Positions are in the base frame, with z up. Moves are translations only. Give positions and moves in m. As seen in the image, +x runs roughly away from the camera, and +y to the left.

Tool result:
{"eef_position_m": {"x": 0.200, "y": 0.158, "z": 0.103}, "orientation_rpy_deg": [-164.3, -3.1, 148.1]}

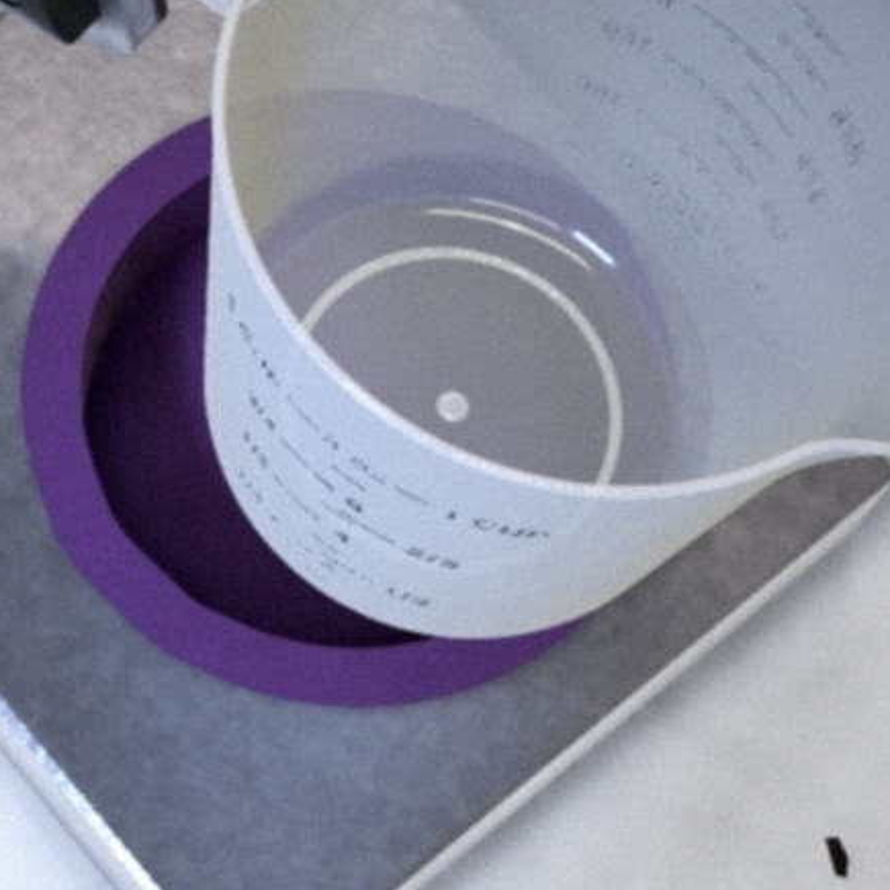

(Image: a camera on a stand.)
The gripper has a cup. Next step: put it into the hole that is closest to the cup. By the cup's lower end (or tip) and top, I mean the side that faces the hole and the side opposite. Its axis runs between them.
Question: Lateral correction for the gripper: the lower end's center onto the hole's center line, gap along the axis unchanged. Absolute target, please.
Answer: {"x": 0.204, "y": 0.172, "z": 0.103}
